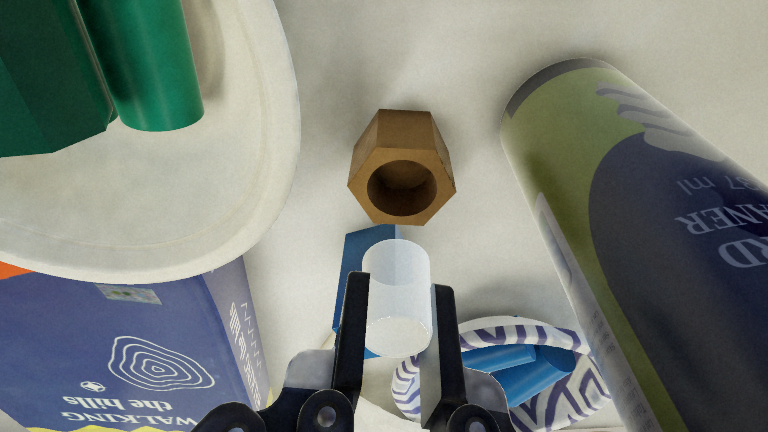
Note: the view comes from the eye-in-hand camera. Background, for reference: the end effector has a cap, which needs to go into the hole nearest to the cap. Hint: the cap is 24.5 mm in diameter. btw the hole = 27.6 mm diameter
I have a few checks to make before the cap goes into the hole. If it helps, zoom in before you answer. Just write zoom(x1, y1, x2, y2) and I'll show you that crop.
zoom(230, 10, 500, 280)
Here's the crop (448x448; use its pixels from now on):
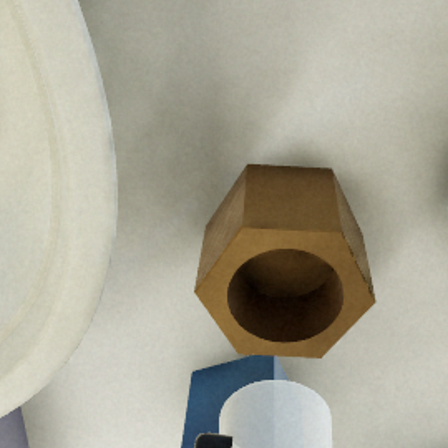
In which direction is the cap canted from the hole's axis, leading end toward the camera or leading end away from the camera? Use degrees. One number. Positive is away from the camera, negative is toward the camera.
4
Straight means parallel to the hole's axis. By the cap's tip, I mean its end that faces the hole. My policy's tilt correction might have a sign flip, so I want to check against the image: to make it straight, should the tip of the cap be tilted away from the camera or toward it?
The tip should be tilted toward the camera.
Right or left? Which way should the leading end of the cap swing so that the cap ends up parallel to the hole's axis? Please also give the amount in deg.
right, 1°
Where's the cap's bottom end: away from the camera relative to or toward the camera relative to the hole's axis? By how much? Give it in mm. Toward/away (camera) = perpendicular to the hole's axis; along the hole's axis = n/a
away, 14.2 mm
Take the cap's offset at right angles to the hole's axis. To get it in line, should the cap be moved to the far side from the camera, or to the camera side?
To the camera side, 14.2 mm.
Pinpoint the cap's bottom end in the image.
(275, 421)
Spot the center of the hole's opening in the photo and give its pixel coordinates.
(285, 298)
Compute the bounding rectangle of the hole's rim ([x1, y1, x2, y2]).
[227, 248, 343, 342]
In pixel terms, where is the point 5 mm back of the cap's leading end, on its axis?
(275, 438)
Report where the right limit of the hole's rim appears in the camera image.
(343, 298)
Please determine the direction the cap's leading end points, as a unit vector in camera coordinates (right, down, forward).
[0.02, -0.60, 0.80]
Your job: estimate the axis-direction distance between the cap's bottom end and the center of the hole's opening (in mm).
26.2 mm
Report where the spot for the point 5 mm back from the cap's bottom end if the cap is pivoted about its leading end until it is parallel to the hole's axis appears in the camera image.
(275, 439)
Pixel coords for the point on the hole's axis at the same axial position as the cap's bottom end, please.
(286, 375)
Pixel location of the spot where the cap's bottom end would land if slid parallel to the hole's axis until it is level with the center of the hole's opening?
(275, 343)
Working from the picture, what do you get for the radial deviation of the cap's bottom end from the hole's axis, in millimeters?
14.4 mm
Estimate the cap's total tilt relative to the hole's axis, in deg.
4°
